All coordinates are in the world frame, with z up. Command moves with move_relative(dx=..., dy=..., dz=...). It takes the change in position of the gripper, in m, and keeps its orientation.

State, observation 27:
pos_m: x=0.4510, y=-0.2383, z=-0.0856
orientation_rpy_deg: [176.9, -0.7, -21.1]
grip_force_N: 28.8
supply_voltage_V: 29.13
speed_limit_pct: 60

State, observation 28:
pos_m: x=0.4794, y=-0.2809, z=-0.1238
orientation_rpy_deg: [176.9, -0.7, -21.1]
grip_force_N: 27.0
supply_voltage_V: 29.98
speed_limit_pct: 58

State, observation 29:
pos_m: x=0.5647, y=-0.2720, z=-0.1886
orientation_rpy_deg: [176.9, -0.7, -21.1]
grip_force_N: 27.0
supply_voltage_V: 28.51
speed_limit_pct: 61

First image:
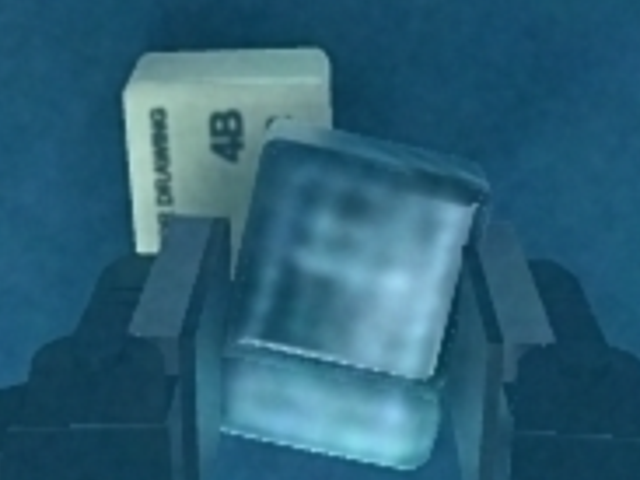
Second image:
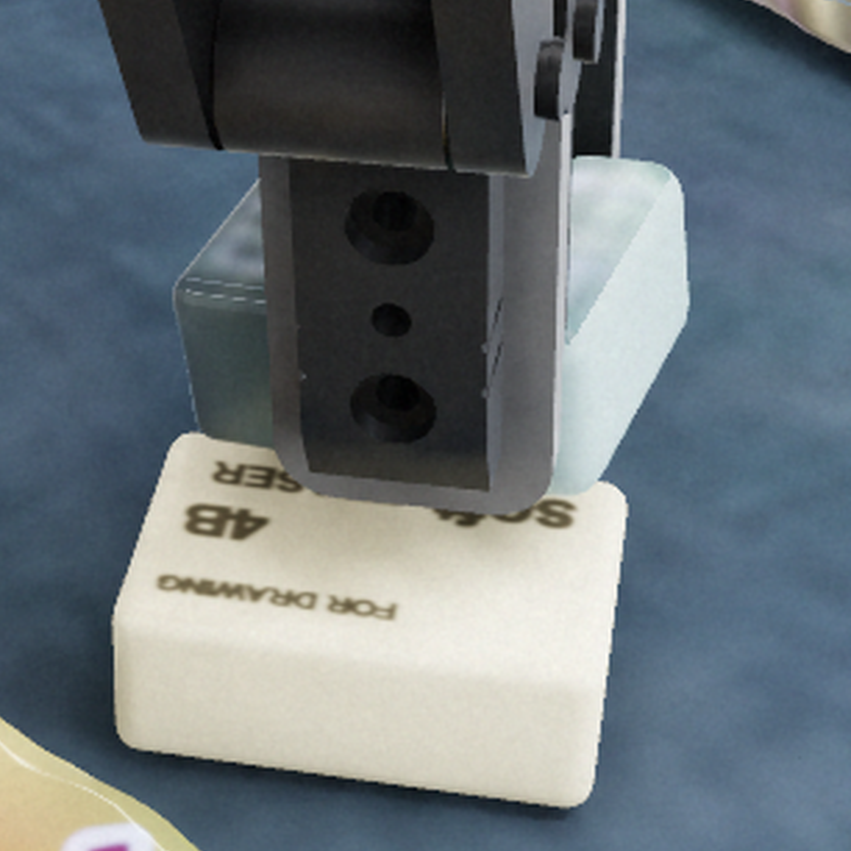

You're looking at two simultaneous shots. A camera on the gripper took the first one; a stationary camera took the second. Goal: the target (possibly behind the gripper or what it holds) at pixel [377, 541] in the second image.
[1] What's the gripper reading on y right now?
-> -0.2720

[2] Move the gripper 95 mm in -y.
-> move_relative(dx=0.0000, dy=-0.0950, dz=0.0000)

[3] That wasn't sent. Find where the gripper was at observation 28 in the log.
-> x=0.4794, y=-0.2809, z=-0.1238

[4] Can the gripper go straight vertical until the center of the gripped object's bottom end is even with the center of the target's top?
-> move_relative(dx=0.0000, dy=0.0000, dz=-0.0061)
